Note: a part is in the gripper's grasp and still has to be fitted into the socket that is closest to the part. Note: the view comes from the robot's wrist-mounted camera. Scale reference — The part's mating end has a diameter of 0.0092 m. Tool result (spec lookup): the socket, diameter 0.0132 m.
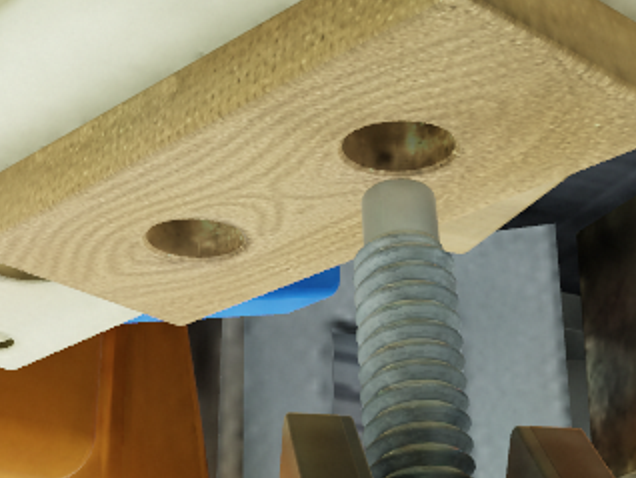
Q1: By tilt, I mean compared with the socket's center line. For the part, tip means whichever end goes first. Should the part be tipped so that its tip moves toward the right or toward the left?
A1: Its tip should move toward the right.

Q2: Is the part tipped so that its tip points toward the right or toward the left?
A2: Its tip points toward the left.

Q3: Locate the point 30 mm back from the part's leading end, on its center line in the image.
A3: [416, 433]

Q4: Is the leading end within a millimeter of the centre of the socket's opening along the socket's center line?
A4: No

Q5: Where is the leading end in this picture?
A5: [397, 196]

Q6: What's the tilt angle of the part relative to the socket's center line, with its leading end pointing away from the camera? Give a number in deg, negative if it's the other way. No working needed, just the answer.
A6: 8

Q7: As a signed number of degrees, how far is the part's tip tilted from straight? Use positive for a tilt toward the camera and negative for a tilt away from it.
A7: -8°

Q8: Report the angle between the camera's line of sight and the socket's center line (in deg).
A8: 62°

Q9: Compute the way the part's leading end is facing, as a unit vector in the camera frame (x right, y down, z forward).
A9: [0.05, -0.82, 0.57]

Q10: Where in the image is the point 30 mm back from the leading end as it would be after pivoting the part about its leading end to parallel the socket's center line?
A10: [404, 448]

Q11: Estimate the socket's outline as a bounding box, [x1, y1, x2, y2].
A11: [341, 122, 455, 174]

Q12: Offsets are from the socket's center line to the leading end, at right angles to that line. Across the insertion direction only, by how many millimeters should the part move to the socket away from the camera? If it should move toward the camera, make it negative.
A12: +1.8 mm

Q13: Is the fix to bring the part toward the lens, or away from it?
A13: Away from the lens, 1.8 mm.

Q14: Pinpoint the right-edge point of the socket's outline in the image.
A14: [456, 147]

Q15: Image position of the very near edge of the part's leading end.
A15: [396, 175]

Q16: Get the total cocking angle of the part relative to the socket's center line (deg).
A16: 9°
